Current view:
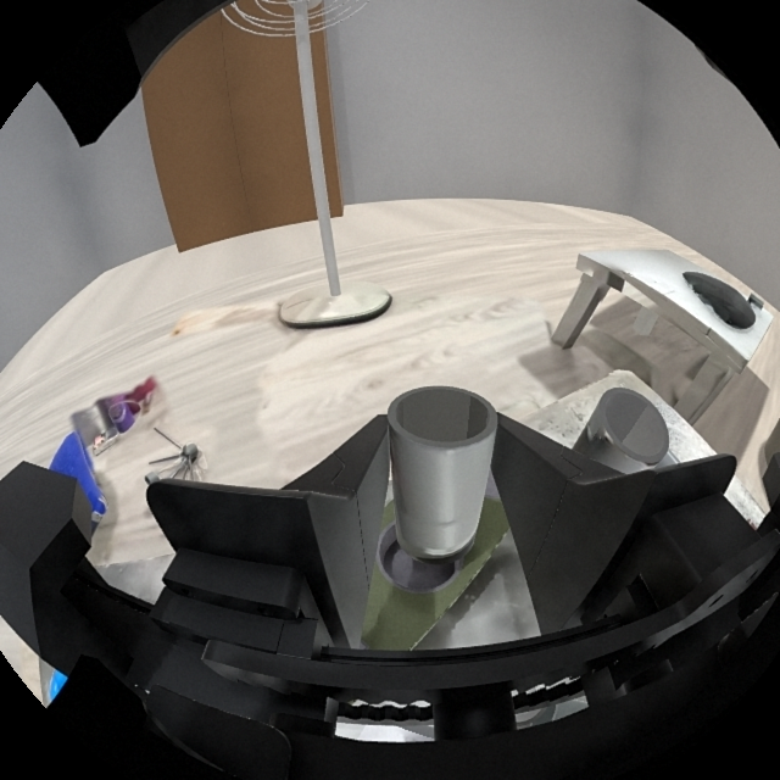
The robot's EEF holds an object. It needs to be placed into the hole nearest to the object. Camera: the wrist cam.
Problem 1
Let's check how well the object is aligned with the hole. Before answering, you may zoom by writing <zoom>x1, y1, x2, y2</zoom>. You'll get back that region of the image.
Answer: <zoom>280, 330, 550, 600</zoom>
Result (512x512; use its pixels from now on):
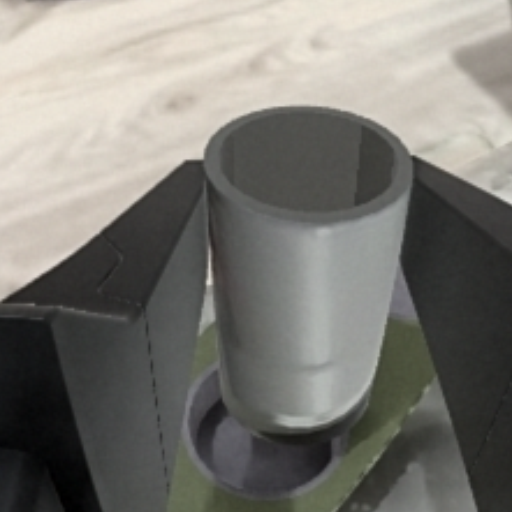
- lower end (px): (294, 384)
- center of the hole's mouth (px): (265, 421)
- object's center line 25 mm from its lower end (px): (299, 312)
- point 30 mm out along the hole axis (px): (267, 373)
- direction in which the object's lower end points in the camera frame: [0.06, 0.87, 0.49]
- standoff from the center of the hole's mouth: 7.7 mm
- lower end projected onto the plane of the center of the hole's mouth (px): (292, 395)
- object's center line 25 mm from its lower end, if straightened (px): (302, 336)
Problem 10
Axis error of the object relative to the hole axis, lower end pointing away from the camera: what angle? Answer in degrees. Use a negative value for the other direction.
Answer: -13
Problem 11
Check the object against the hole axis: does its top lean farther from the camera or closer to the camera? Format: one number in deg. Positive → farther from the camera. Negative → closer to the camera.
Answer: 13
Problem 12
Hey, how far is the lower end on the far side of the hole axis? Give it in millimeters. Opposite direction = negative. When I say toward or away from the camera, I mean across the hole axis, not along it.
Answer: 7.3
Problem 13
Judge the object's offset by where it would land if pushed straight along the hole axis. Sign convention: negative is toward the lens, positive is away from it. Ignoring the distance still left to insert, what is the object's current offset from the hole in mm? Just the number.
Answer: 7.3
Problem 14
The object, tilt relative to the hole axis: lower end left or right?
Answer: right
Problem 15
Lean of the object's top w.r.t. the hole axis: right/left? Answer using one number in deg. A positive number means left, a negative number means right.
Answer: 2
